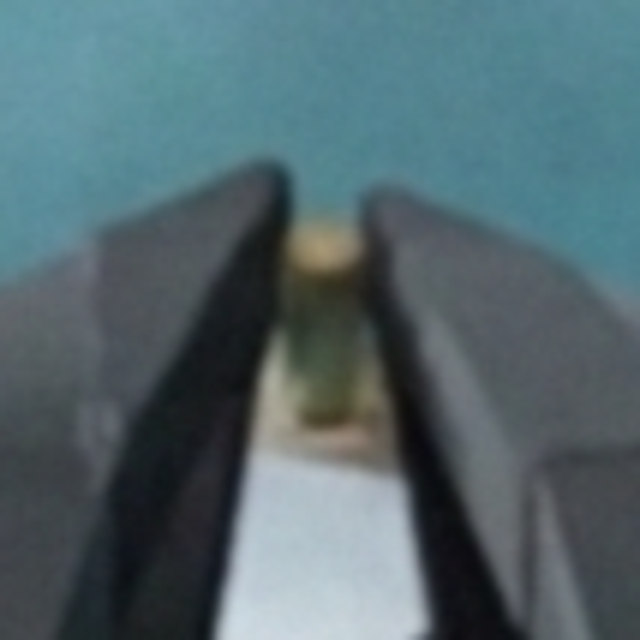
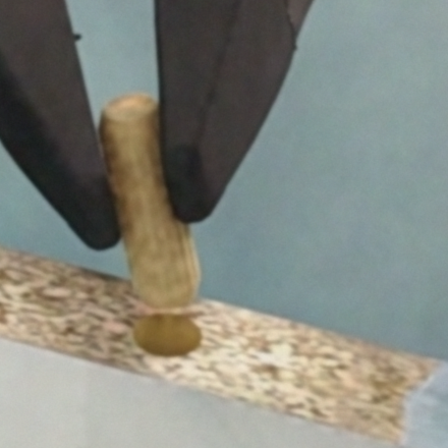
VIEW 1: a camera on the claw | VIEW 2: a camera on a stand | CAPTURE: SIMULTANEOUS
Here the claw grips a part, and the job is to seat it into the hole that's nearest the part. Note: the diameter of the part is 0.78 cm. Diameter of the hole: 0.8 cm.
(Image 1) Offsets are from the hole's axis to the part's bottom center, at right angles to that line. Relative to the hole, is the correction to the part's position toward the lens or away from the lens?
Away from the lens
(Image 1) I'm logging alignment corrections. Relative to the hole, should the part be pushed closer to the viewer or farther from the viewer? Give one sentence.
It should be pushed farther from the viewer.
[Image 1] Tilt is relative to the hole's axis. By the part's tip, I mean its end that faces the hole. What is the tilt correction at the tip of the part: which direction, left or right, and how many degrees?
Right, 11.0°
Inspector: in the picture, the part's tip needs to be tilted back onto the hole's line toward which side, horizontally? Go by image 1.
Right
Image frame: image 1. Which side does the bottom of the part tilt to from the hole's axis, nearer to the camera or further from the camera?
further
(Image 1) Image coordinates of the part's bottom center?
(320, 388)
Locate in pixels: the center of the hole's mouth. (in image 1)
(331, 401)
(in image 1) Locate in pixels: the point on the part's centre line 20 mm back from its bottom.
(324, 272)
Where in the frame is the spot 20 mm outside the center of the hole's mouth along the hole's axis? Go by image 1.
(281, 262)
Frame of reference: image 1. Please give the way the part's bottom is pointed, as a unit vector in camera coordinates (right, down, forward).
[0.03, 0.63, 0.78]
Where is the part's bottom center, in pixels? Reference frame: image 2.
(170, 297)
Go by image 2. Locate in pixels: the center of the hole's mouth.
(167, 335)
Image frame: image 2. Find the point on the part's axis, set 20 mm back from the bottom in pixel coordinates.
(136, 144)
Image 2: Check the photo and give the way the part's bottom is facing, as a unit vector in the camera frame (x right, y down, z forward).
[0.22, 0.84, 0.50]
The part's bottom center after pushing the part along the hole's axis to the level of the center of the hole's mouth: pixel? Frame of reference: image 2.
(167, 325)
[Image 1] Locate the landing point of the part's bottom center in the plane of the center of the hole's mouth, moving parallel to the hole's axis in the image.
(330, 415)
